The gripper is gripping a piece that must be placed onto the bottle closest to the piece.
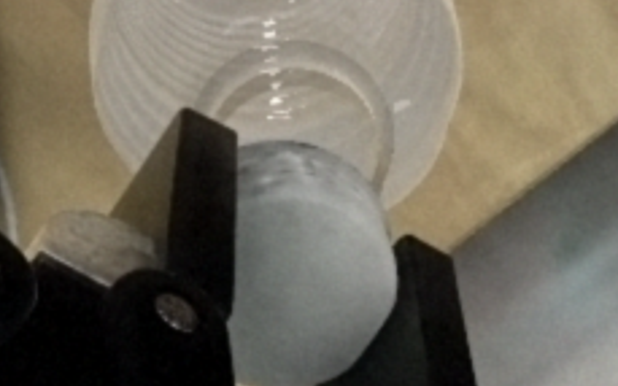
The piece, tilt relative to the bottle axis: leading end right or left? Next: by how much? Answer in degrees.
3° left
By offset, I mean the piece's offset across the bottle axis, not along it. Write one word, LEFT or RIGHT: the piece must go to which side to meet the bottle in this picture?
RIGHT
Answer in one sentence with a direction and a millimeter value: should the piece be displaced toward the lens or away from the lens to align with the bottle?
It should be displaced 2.0 mm away from the lens.
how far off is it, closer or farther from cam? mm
closer, 2.0 mm
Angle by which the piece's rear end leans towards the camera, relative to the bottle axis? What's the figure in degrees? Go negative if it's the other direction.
1
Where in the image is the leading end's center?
(274,250)
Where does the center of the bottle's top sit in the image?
(292,151)
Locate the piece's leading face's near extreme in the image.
(256,141)
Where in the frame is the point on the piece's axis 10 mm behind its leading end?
(283,287)
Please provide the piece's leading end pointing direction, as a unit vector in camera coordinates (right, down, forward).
[-0.13, -0.45, 0.89]
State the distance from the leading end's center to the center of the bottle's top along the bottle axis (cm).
3.49
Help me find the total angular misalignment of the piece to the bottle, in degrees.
3
